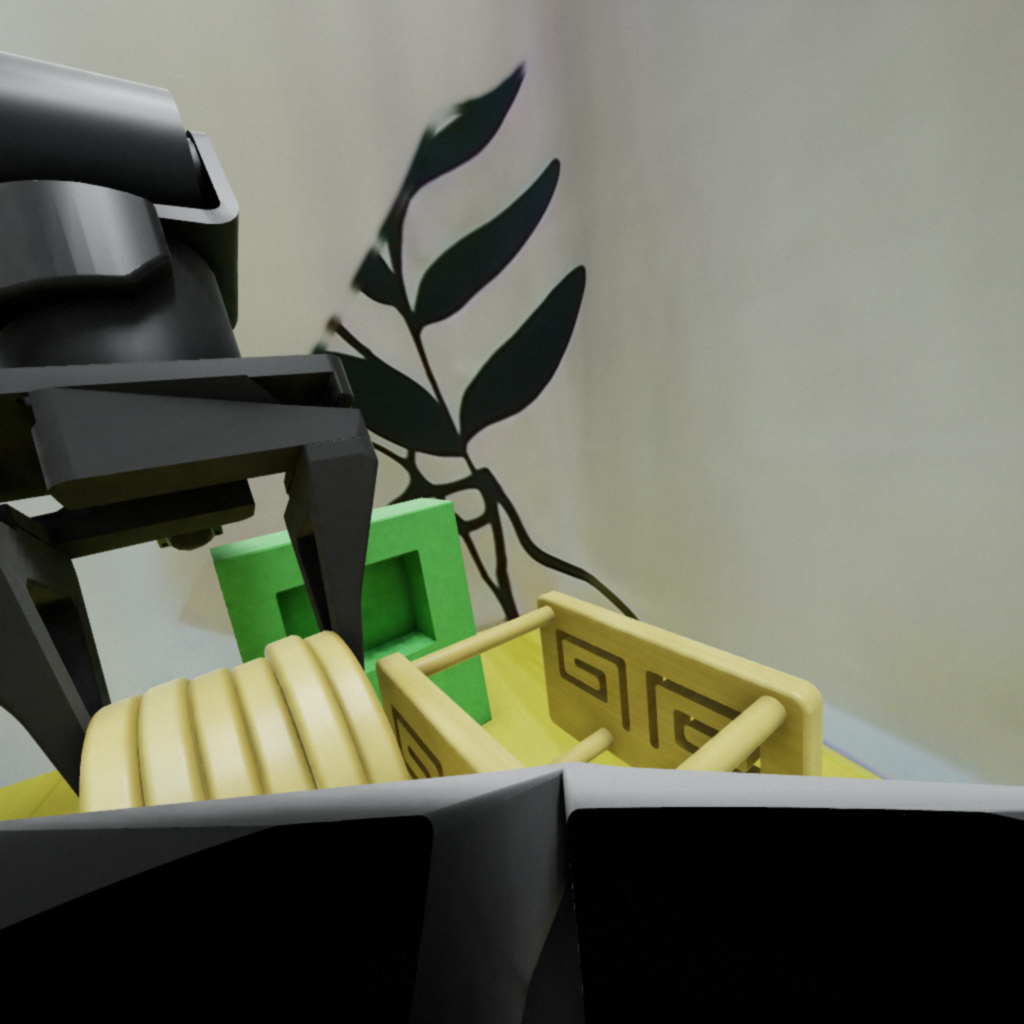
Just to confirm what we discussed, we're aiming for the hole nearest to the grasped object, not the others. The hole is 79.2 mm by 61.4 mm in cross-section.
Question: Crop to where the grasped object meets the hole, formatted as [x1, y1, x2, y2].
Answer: [150, 490, 610, 950]
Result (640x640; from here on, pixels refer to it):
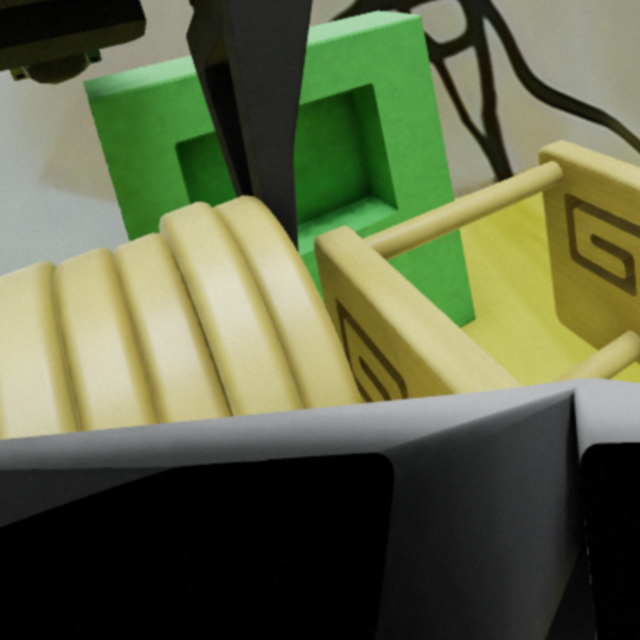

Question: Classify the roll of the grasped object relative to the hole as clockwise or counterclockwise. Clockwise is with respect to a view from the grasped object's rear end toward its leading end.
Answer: clockwise

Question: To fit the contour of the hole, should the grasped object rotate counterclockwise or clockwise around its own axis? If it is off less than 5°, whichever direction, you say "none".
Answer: none

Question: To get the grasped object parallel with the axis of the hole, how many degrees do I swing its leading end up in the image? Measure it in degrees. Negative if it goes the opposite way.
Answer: -1

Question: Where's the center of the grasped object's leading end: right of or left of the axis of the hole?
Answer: right

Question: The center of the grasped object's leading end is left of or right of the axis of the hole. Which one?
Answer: right
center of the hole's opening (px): (298, 181)
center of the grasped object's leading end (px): (462, 277)
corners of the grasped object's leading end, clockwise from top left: (310, 236), (557, 139), (574, 307), (349, 441)
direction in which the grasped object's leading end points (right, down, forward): [-0.58, -0.09, 0.81]
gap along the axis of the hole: 104.8 mm
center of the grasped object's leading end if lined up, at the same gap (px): (421, 282)
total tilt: 1°
